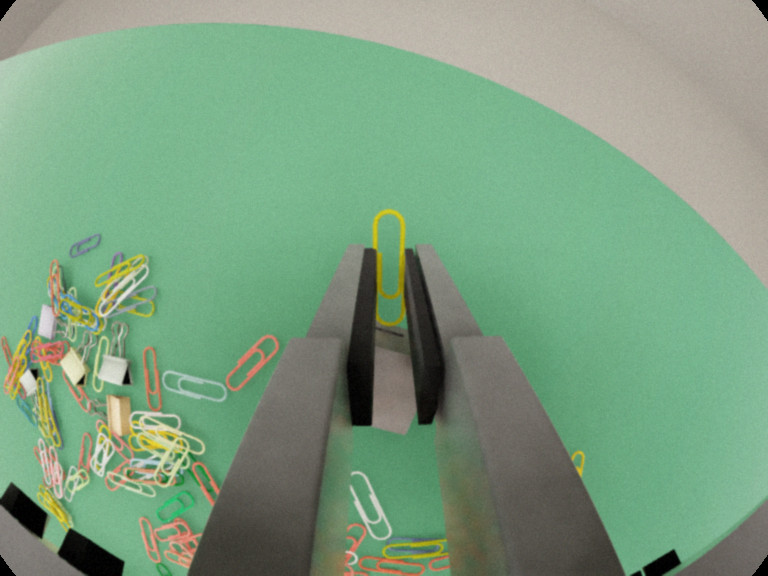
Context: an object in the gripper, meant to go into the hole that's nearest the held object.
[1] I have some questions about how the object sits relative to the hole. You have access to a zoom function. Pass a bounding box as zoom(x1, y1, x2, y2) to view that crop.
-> zoom(320, 210, 490, 380)
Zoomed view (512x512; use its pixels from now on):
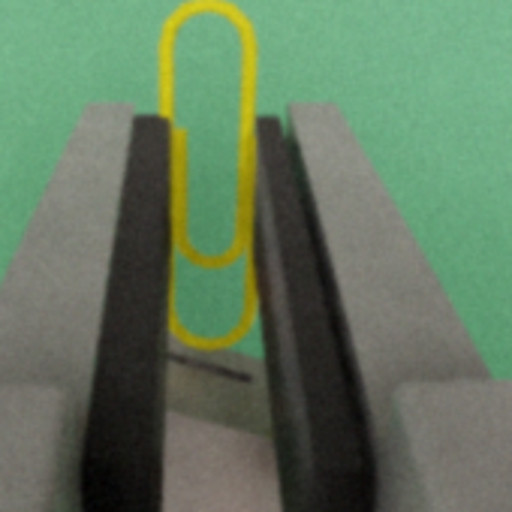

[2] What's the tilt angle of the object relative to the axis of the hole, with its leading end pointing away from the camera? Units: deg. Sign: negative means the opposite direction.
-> 8

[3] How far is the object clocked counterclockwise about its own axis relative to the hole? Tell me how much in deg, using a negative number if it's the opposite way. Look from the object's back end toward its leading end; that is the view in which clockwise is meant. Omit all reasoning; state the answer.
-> 5

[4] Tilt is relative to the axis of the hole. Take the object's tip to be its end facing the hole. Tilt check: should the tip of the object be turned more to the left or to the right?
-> left

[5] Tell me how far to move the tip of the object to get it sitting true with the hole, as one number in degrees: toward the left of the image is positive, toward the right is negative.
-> 13°

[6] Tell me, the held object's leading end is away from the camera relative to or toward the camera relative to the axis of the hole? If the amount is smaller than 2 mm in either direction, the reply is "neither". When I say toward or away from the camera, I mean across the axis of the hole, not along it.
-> neither
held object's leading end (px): (208, 350)
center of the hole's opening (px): (207, 367)
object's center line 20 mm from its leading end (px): (212, 148)
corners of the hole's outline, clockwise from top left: (159, 348), (256, 376), (255, 385), (157, 357)
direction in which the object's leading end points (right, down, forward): [-0.01, 0.89, 0.46]
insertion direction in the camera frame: [-0.26, 0.90, 0.35]
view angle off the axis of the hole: 62°
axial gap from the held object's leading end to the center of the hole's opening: 1.4 mm
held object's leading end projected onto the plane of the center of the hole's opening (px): (204, 363)
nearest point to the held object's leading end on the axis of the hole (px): (211, 354)
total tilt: 16°
